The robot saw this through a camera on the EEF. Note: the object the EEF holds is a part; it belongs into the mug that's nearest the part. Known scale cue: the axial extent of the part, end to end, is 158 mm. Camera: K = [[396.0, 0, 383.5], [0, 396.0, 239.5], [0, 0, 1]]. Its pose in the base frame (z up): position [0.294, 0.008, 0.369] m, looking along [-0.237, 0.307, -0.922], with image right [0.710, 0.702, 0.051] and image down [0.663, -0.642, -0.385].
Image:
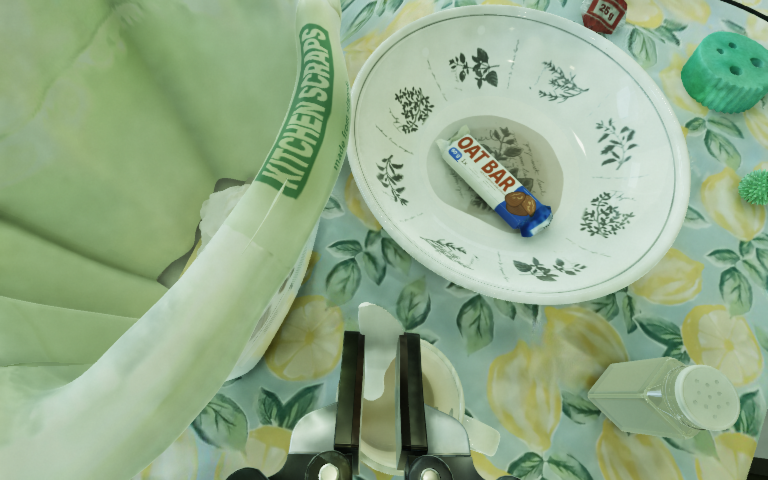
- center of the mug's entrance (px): (401, 400)
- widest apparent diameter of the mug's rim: 129 px
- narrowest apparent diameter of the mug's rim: 117 px
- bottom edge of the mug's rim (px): (402, 468)
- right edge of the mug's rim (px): (460, 400)
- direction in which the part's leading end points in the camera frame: [-0.05, 0.51, 0.86]
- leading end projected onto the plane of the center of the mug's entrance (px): (370, 398)
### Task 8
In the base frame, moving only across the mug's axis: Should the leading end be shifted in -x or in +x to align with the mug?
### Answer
+x
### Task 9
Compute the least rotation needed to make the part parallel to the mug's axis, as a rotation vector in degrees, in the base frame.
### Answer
[5, 6, 0]
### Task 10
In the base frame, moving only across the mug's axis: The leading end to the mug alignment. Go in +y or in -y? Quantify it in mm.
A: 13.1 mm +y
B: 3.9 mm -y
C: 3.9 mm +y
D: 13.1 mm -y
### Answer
A
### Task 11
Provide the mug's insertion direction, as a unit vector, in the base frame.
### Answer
[0.00, 0.00, -1.00]
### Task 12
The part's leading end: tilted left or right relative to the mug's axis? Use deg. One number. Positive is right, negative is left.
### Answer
0
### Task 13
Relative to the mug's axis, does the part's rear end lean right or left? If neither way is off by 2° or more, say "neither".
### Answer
neither
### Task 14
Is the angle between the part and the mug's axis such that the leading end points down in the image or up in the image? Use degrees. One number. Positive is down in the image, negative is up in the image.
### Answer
+8
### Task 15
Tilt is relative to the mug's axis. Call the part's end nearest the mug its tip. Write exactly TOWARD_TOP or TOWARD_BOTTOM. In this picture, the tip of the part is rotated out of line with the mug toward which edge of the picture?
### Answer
TOWARD_BOTTOM
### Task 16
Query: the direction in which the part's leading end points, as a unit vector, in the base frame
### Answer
[0.10, -0.09, -0.99]
